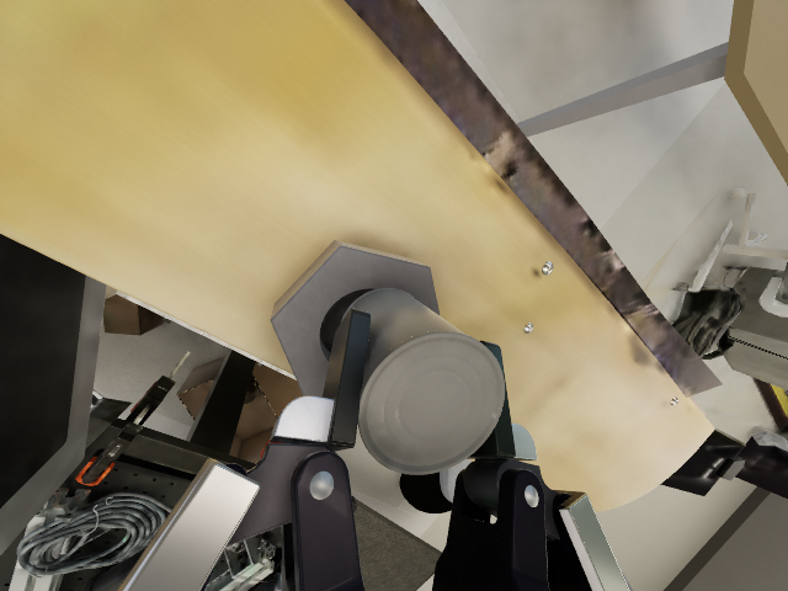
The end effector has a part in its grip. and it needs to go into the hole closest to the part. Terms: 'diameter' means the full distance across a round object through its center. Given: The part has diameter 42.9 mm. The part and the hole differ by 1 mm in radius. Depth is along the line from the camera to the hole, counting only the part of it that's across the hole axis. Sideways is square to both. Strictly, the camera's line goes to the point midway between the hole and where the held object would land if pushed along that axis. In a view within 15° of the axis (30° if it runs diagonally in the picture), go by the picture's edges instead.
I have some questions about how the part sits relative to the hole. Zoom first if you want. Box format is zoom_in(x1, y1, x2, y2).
zoom_in(240, 220, 490, 470)
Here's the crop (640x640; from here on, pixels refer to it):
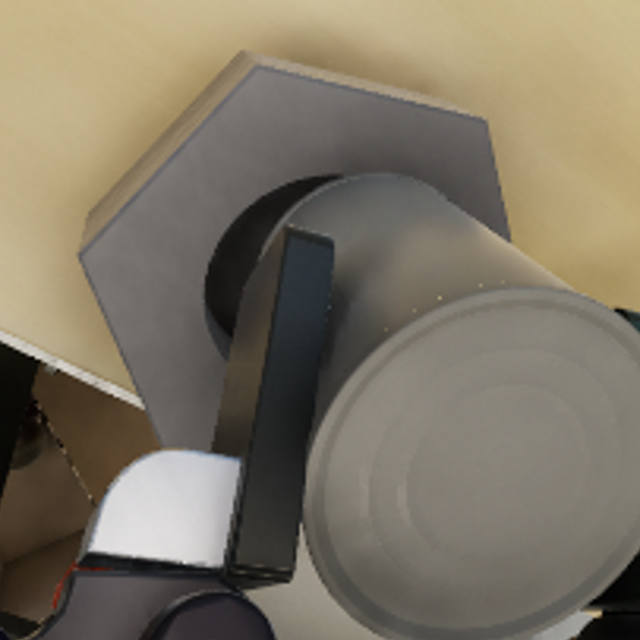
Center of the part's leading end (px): (371,286)
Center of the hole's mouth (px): (327,291)
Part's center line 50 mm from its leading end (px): (465,423)
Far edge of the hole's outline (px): (380,377)
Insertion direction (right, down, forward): [-0.29, -0.28, 0.91]
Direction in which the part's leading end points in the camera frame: [-0.25, -0.21, 0.94]
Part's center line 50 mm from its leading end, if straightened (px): (480,447)
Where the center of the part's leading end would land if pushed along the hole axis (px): (366,278)
